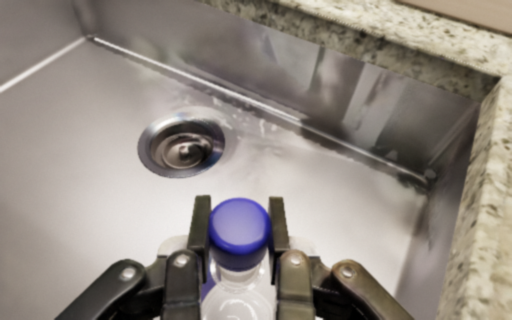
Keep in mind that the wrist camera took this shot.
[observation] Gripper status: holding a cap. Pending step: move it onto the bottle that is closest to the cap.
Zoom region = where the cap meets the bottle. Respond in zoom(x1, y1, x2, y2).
zoom(170, 190, 290, 310)
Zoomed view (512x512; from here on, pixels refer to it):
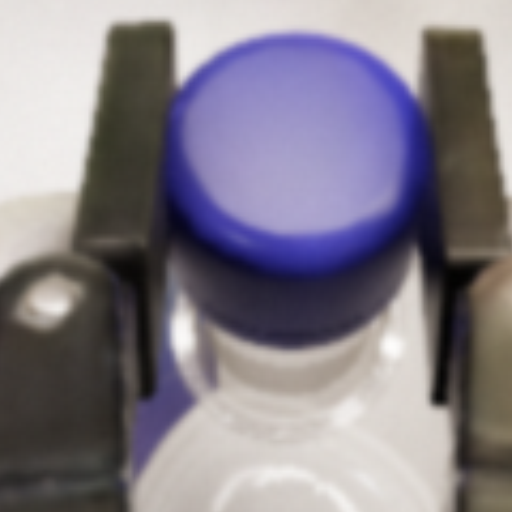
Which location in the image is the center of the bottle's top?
(291, 259)
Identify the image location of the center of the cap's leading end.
(292, 228)
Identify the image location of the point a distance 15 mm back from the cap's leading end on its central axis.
(294, 167)
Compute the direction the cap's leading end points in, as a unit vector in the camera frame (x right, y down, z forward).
[-0.06, 0.65, 0.76]
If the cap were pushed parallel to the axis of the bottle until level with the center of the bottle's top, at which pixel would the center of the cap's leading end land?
(292, 236)
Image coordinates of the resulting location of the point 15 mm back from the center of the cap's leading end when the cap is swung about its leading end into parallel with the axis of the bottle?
(293, 174)
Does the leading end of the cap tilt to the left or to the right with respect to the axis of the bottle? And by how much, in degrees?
0.5° left
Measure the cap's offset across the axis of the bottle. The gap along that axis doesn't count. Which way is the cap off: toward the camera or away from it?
Away from the camera, 3 mm.
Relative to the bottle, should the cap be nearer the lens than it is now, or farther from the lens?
Nearer
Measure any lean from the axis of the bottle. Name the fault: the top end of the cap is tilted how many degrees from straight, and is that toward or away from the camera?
3.3 degrees away from the camera
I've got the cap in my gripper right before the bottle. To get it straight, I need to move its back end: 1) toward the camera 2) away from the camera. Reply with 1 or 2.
1
